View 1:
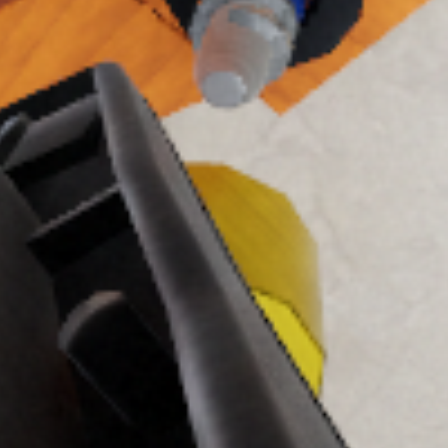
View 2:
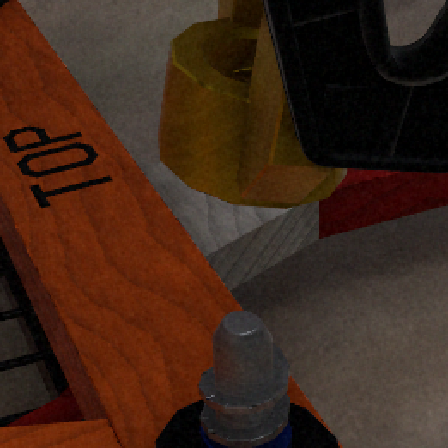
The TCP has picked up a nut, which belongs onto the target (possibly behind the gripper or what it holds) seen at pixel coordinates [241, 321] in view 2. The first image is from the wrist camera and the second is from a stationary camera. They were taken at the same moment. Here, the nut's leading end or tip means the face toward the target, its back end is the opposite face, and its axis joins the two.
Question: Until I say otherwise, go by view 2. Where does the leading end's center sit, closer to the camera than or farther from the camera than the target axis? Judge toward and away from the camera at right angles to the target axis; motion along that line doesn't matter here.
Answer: Closer
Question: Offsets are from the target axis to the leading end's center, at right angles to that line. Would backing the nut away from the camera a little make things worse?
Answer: No
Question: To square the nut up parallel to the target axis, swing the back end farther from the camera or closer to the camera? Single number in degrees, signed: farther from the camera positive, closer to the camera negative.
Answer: 0
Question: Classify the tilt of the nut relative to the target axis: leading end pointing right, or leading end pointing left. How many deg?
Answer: Left, 10°
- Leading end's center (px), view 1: (187, 262)
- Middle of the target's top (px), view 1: (223, 91)
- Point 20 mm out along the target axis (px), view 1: (182, 212)
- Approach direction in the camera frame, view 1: [0.19, -0.48, 0.85]
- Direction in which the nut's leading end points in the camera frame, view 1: [0.02, -0.43, 0.90]
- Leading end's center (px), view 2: (248, 158)
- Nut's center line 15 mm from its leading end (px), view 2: (268, 49)
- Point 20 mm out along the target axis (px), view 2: (236, 197)
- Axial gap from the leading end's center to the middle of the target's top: 26 mm
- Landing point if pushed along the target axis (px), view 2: (254, 326)
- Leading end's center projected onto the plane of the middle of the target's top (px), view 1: (240, 94)
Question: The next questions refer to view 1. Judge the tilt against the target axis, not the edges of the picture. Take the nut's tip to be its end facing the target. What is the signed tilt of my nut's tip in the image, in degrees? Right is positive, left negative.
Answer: -8°
